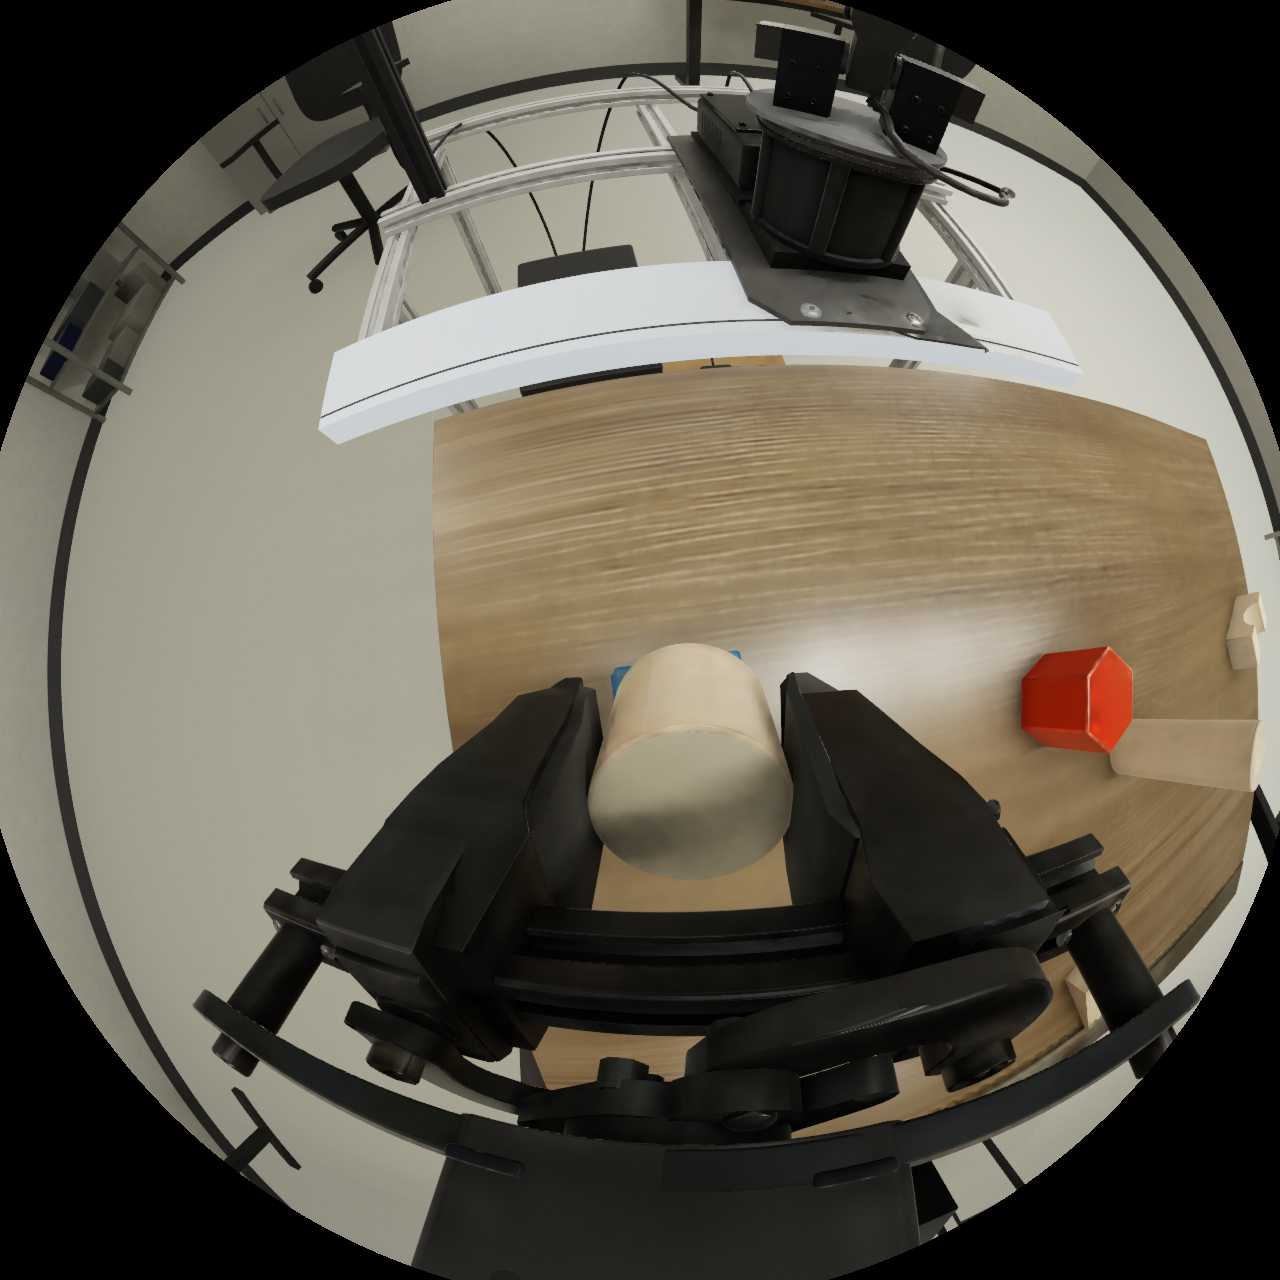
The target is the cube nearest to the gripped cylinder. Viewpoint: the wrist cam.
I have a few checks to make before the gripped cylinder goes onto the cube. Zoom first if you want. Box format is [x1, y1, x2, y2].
[510, 570, 830, 890]
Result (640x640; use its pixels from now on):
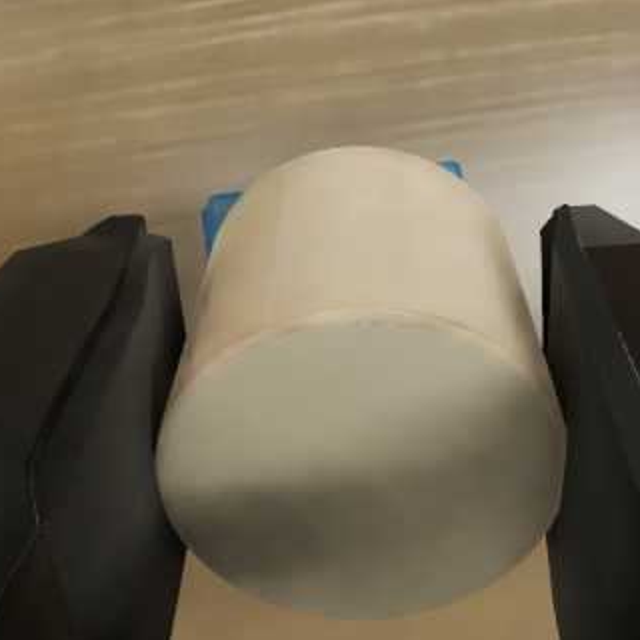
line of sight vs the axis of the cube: 6 deg
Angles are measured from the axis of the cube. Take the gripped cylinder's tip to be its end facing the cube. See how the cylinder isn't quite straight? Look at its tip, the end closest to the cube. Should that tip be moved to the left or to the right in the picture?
Left
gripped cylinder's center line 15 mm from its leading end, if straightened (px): (373, 298)
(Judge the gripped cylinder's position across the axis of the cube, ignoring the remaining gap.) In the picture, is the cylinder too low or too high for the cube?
It's too high in the picture.
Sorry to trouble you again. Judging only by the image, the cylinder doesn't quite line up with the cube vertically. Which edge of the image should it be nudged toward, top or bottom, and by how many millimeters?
Bottom, 3 mm
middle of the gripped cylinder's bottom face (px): (361, 286)
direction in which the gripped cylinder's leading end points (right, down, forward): [0.10, -0.35, 0.93]
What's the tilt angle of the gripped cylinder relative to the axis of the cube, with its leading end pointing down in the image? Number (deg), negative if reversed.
-26
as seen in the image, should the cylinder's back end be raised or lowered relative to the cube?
it should be raised.
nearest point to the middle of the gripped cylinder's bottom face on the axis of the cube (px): (357, 313)
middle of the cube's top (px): (350, 303)
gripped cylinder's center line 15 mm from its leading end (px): (361, 376)
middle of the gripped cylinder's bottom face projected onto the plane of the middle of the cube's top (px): (353, 279)
